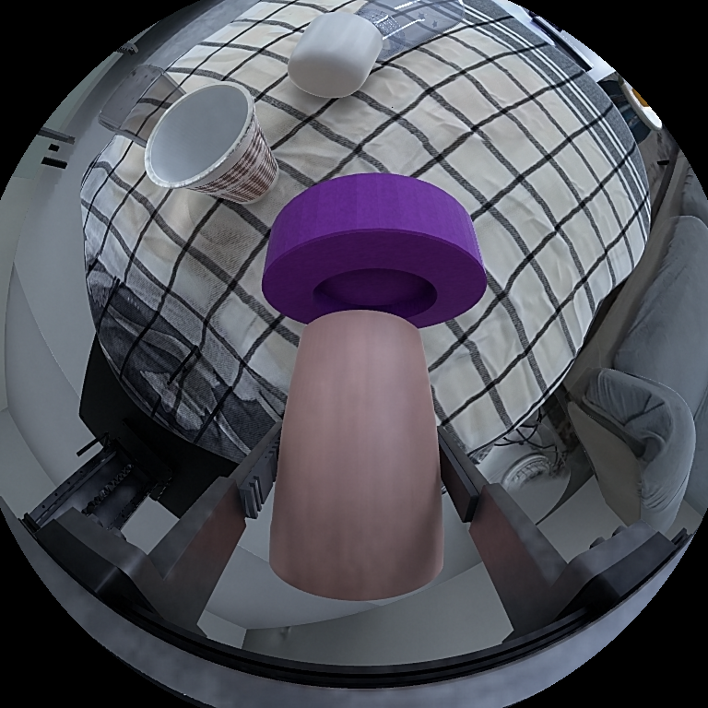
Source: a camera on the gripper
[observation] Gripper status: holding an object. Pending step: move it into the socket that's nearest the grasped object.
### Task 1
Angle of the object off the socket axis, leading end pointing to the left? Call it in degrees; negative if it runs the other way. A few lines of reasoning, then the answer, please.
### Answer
Leading end at (361, 338)
50 mm back along its center line: (359, 443)
If it were straight, that would be at (361, 442)
The difference has a component of 1.3 px to the left
At about 2.22 px/mm, that's 1.3 / 2.22 = 0.6 mm
Its tail end leans asin(0.6 / 50) = 1° that way, so its leading end points to the right
Final answer: -1
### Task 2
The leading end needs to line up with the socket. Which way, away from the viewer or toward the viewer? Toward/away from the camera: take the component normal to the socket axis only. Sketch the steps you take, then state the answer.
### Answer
Leading end at (361, 338), socket at (374, 300)
Gap along the axis ≈ 18.5 mm
Pushed straight in, it lands at (361, 303)
Its miss has a component of 2.6 px away from the viewer
Scale that way ≈ 0.8 px/mm
Offset = 2.6 / 0.8 = 3.2 mm
Final answer: toward
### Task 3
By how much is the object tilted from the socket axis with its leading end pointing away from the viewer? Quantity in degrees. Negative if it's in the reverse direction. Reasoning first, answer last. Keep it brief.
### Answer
If it were straight, the object would be seen about 74° from end-on
It's seen about 65° from end-on
Its tail end leans 74 - 65 = 9° toward the viewer, so its leading end points away from the viewer
Final answer: 9
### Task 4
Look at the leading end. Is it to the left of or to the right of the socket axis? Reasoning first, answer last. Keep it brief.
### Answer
Leading end at (361, 338), socket at (374, 300)
Gap along the axis ≈ 18.5 mm
Pushed straight in, it lands at (361, 303)
Its miss has a component of 13.6 px to the left
Scale that way ≈ 1.98 px/mm
Offset = 13.6 / 1.98 = 6.9 mm
Final answer: left
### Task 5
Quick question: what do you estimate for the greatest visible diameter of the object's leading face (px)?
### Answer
118
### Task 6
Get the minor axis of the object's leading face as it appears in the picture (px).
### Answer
51
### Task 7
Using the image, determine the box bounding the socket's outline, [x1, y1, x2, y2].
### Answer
[311, 268, 437, 321]
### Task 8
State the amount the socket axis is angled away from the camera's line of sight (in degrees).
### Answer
66
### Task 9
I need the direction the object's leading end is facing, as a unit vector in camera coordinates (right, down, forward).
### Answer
[0.02, -0.93, 0.36]
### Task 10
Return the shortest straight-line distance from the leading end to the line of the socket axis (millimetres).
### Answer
7.6
